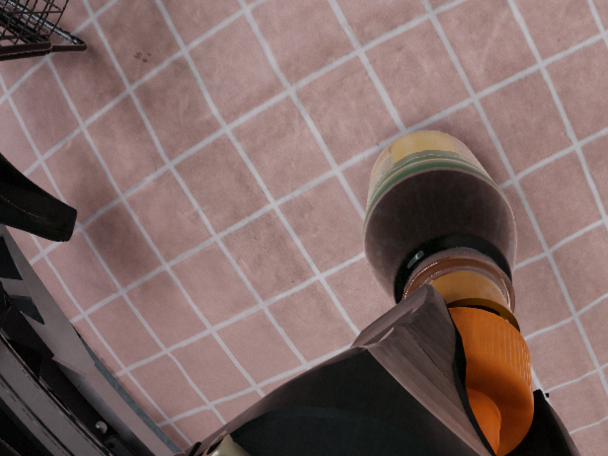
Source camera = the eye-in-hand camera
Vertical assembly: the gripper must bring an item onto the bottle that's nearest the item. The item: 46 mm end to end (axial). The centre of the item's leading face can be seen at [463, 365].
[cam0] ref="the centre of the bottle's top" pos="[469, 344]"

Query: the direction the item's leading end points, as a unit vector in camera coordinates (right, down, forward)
[0.12, -0.26, 0.96]
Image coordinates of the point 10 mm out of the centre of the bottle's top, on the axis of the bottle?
[475, 368]
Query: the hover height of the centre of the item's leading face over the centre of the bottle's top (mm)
5.2
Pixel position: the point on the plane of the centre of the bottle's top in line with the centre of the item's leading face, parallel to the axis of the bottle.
[460, 352]
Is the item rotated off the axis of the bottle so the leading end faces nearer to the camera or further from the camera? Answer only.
further
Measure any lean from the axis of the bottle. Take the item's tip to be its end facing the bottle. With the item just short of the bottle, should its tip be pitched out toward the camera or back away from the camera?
Out toward the camera
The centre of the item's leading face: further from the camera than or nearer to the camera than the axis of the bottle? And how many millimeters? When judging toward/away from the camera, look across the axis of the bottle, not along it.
1.8 mm further
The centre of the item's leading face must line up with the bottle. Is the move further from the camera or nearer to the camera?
nearer
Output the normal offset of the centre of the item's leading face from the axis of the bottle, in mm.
3.1
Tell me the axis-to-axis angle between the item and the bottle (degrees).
10
